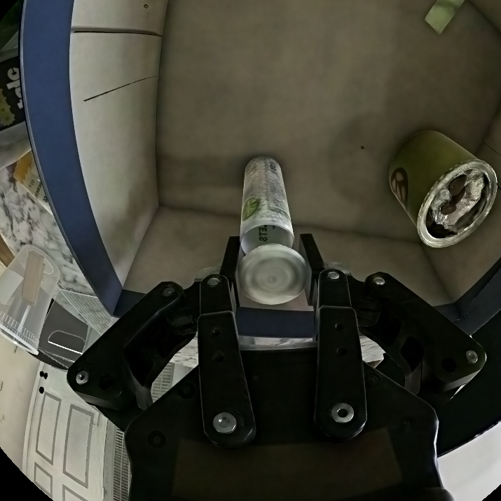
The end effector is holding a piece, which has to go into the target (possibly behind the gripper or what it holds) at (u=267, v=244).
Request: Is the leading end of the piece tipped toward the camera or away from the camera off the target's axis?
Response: away
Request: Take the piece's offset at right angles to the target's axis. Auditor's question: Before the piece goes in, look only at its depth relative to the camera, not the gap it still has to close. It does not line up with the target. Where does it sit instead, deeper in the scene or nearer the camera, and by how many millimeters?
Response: Deeper in the scene, 4.4 mm
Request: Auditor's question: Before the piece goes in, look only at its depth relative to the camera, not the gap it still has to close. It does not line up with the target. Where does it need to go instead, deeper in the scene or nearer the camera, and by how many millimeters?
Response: Nearer the camera, 4.4 mm
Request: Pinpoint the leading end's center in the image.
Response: x=271, y=266
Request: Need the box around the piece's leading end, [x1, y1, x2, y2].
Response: [245, 243, 298, 286]
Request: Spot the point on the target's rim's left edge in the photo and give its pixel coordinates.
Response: x=241, y=246
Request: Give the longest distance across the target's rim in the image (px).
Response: 51
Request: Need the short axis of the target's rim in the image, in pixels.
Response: 36
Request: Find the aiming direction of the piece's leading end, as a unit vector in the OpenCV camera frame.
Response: [-0.03, -0.46, 0.89]
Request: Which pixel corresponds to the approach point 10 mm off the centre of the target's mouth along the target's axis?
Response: x=267, y=258
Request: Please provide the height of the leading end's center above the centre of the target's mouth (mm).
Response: 11.8
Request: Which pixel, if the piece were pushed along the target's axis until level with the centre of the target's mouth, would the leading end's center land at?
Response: x=270, y=249
